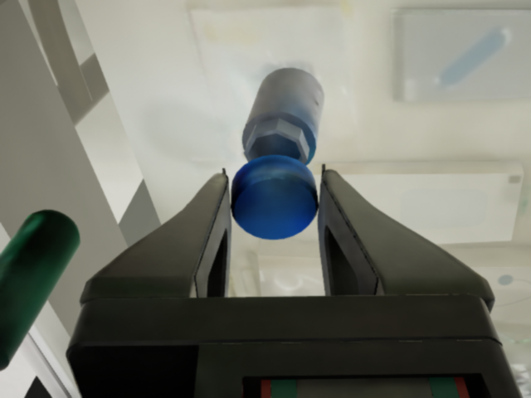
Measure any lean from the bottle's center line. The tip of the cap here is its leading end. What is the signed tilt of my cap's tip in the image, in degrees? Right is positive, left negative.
-12°
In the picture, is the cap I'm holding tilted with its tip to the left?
Yes
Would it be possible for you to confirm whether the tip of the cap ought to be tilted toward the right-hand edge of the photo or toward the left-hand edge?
It ought to be tilted toward the right-hand edge.
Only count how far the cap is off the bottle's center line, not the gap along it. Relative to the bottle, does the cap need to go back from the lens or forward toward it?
Forward toward the lens, 1.4 mm.
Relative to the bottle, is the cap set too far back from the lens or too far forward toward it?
Too far back from the lens, 1.4 mm.
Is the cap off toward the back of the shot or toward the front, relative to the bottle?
Toward the back
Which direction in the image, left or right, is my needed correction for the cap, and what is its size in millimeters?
Left, 2.1 mm
